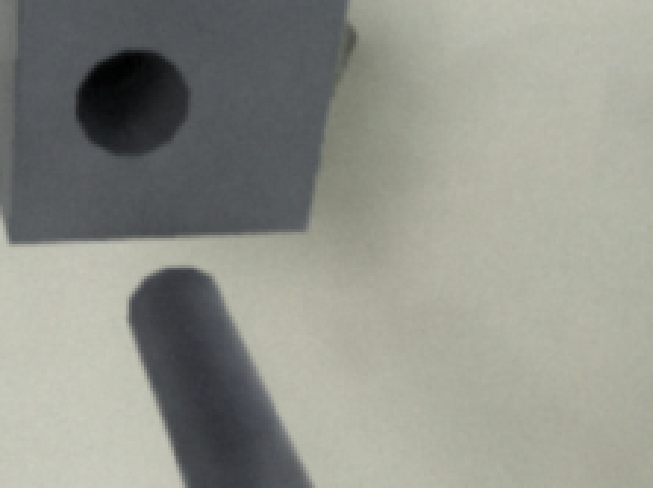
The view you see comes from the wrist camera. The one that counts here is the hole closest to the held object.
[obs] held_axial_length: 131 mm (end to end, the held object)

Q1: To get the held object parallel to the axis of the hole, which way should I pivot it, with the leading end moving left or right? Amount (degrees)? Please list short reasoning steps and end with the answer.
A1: Leading end at [171, 299]
20 mm back along its center line: [215, 405]
If it were straight, that would be at [222, 404]
The difference has a component of 6.2 px left
At about 9.86 px/mm, that's 6.2 / 9.86 = 0.6 mm
Its rear end leans asin(0.6 / 20) = 2° that way, so its leading end points right
=> 2 degrees left

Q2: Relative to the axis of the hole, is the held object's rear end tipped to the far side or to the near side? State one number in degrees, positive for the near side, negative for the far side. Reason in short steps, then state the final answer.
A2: Leading end at [171, 299]
20 mm back along its center line: [215, 405]
If it were straight, that would be at [222, 404]
The difference has a component of 2.0 px to the near side
At about 7.1 px/mm, that's 2.0 / 7.1 = 0.3 mm
Its rear end leans asin(0.3 / 20) = 1° that way, so its leading end points to the far side
=> 1

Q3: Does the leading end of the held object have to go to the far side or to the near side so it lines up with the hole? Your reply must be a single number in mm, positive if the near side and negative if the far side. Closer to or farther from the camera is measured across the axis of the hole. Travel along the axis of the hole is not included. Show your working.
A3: Leading end at [171, 299], hole at [134, 104]
Gap along the axis ≈ 12.0 mm
Pushed straight in, it lands at [147, 248]
Its miss has a component of 134.9 px to the far side
Scale that way ≈ 7.15 px/mm
Offset = 134.9 / 7.15 = 18.9 mm
=> 18.9
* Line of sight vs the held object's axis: 36 degrees
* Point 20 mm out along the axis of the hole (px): [179, 182]
